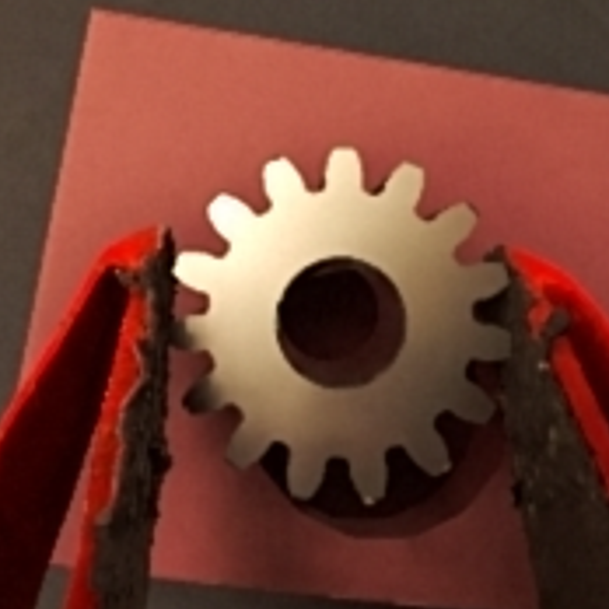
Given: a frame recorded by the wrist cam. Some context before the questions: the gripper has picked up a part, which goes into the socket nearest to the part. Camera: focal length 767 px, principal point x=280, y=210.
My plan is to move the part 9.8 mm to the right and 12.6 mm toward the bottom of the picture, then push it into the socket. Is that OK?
No. Tilt the part's back end 7° to the right and 7° toward the top of the picture, pivoting on its leading end. Then make that move, and push it straight in.
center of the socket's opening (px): x=381, y=393
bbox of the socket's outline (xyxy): [245, 257, 513, 538]
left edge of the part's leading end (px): x=188, y=308
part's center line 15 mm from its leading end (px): x=334, y=316
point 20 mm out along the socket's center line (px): x=417, y=398
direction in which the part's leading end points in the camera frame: [0.01, 0.08, 1.00]
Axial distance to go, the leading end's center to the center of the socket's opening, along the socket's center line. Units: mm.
Can't tell exactly when looking along the axis: probably 0 to 13 mm. A look from the side would settle it.
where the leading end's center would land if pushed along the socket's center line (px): x=320, y=313
